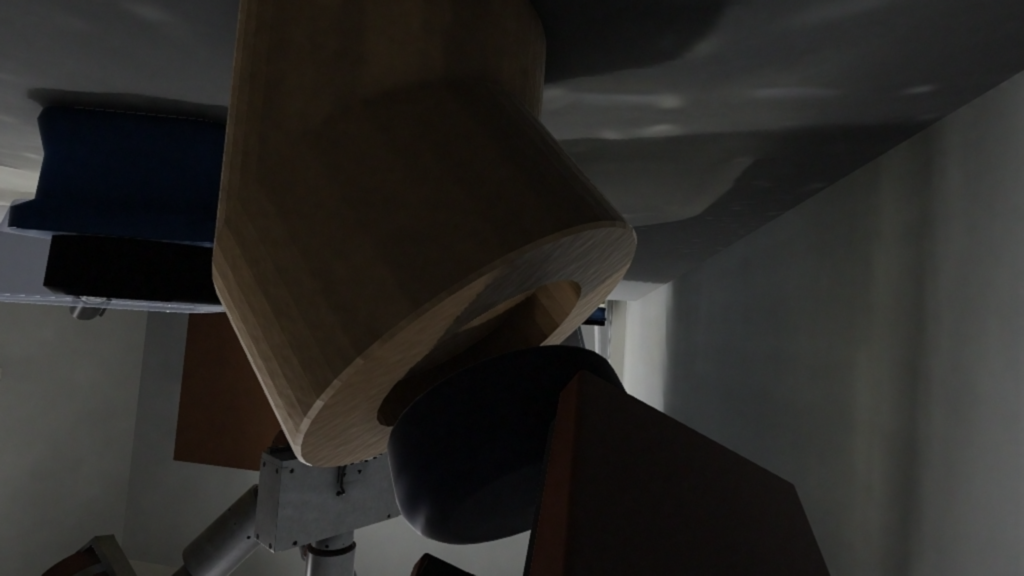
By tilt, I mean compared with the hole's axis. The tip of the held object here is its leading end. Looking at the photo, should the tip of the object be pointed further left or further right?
It should be pointed further left.

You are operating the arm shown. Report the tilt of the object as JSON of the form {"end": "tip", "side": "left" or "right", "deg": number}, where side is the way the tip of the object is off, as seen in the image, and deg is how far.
{"end": "tip", "side": "right", "deg": 12}

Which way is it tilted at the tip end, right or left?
right

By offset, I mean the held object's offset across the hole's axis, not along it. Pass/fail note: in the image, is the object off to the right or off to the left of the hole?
Off to the left

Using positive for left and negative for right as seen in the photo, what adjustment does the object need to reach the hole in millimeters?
-2.4 mm

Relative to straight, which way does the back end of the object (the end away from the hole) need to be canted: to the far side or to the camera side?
Far side
